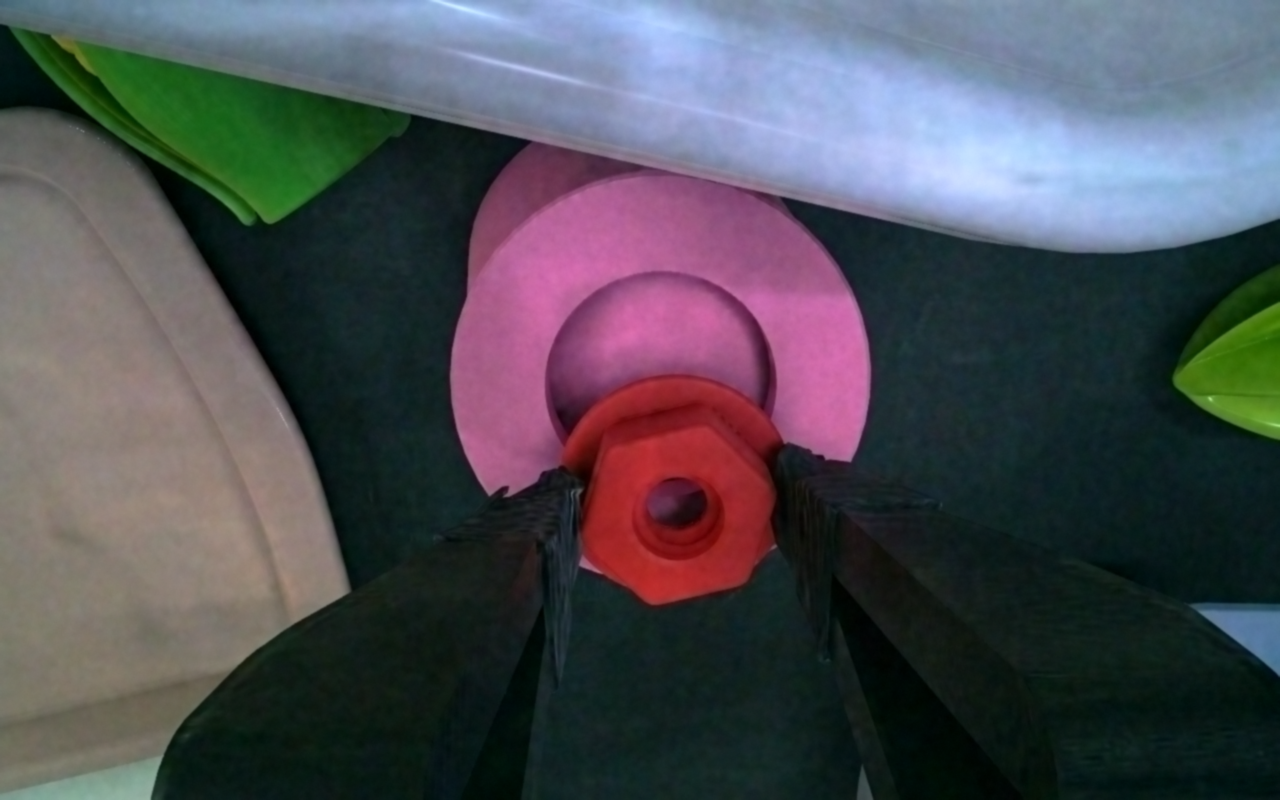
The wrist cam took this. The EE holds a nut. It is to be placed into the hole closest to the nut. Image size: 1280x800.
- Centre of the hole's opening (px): [660, 387]
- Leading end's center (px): [674, 485]
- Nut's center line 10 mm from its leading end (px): [677, 510]
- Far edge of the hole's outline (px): [673, 496]
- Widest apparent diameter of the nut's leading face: 233 px
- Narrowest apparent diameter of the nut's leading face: 218 px
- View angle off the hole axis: 13°
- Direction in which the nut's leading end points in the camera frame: [-0.01, -0.26, 0.97]
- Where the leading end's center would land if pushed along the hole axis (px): [672, 469]
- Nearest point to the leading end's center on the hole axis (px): [662, 399]

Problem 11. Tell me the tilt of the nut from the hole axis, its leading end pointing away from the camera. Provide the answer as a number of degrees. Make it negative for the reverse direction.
-2

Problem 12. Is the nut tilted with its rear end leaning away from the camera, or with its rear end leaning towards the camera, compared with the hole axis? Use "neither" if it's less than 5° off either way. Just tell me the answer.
neither

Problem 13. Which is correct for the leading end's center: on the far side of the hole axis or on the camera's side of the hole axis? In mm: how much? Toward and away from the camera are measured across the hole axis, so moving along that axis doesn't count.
Far side, 13.2 mm
